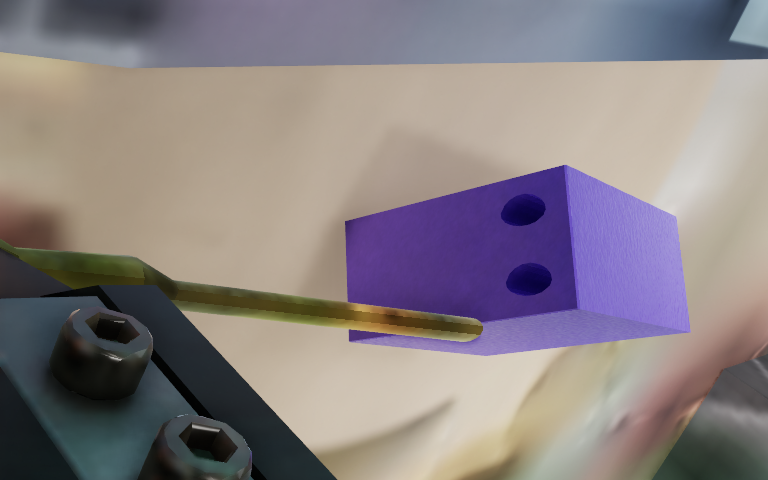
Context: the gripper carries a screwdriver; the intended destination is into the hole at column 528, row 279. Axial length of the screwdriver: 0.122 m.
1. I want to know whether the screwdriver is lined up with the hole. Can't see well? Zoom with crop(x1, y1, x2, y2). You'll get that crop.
crop(320, 150, 650, 480)
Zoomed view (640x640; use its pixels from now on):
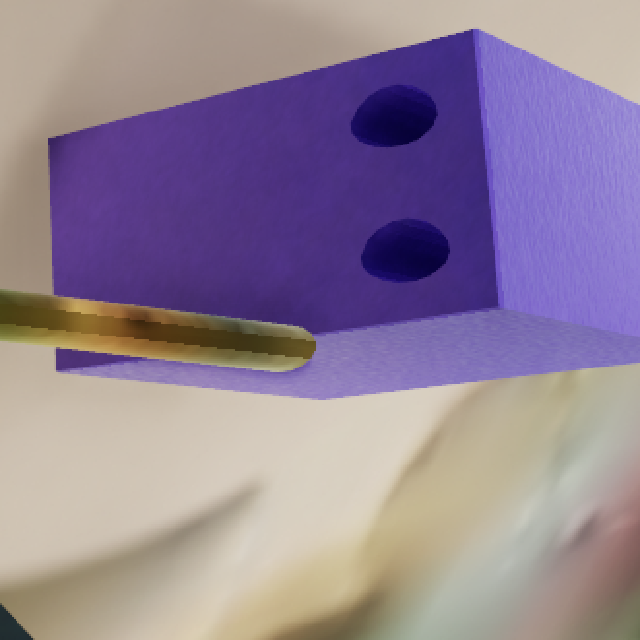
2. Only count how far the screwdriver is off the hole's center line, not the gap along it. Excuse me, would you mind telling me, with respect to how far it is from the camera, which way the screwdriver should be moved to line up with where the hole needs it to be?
Farther from the camera
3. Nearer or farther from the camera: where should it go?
farther
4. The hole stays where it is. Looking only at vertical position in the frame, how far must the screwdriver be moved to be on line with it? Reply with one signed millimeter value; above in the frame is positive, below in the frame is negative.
+9.4 mm
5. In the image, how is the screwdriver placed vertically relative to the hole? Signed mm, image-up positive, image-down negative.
-9.4 mm
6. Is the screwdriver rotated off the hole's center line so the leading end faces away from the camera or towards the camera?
Towards
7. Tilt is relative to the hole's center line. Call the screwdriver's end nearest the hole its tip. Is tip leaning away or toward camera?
toward
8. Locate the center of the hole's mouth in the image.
(404, 251)
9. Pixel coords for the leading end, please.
(287, 349)
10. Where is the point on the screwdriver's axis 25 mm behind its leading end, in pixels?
(10, 313)
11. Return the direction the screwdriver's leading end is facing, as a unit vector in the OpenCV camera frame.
[0.78, 0.16, 0.61]
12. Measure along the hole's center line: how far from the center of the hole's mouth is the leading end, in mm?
21.3 mm
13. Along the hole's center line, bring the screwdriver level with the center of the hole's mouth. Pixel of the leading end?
(429, 368)
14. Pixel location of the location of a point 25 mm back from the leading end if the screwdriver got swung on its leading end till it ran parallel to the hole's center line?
(65, 318)
